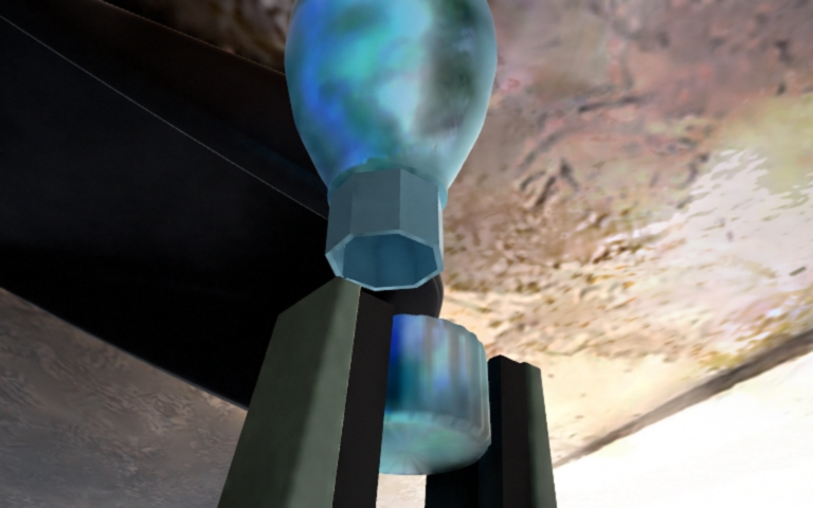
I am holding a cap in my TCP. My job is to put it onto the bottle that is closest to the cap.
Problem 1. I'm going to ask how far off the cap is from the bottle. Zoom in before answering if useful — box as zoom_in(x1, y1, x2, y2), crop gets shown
zoom_in(270, 188, 590, 508)
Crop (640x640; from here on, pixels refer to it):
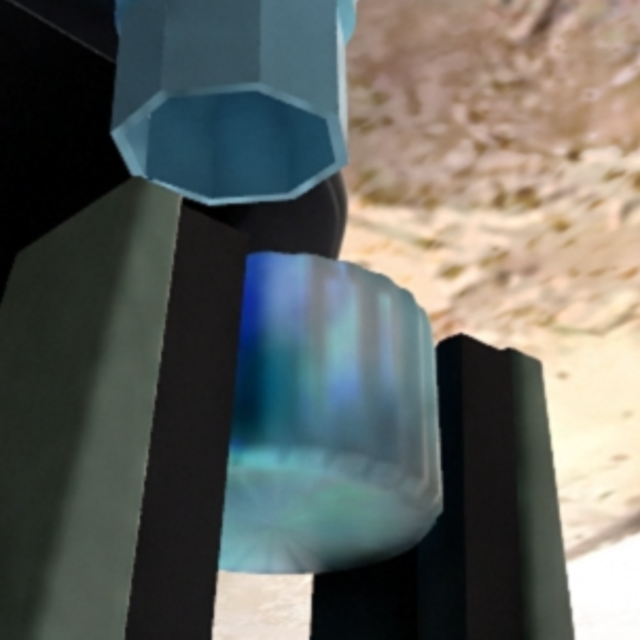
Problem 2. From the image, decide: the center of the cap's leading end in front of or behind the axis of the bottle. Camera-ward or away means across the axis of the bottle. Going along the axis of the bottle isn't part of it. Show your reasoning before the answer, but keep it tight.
Leading end at (275, 332), bottle at (231, 148)
Gap along the axis ≈ 21.0 mm
Pushed straight on, it lands at (276, 155)
Its miss has a component of 6.5 px away from the viewer
Scale that way ≈ 4.66 px/mm
Offset = 6.5 / 4.66 = 1.4 mm
Final answer: Behind
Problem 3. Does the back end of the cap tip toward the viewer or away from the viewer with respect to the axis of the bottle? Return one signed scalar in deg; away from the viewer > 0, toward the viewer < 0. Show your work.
Leading end at (275, 332)
10 mm back along its center line: (274, 425)
If it were straight, that would be at (275, 429)
The difference has a component of 3.2 px toward the viewer
At about 3.31 px/mm, that's 3.2 / 3.31 = 1.0 mm
Its back end leans asin(1.0 / 10) = 6° that way, so its leading end points away from the viewer
Final answer: -6
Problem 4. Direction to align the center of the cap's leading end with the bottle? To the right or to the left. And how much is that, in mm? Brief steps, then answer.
Leading end at (275, 332), bottle at (231, 148)
Gap along the axis ≈ 21.0 mm
Pushed straight on, it lands at (276, 155)
Its miss has a component of 45.1 px to the right
Scale that way ≈ 9.05 px/mm
Offset = 45.1 / 9.05 = 5.0 mm
Final answer: Left, 5.0 mm
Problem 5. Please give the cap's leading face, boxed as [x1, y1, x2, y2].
[119, 249, 432, 400]
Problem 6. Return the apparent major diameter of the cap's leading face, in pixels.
314 px
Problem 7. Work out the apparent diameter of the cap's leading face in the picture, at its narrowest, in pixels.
150 px
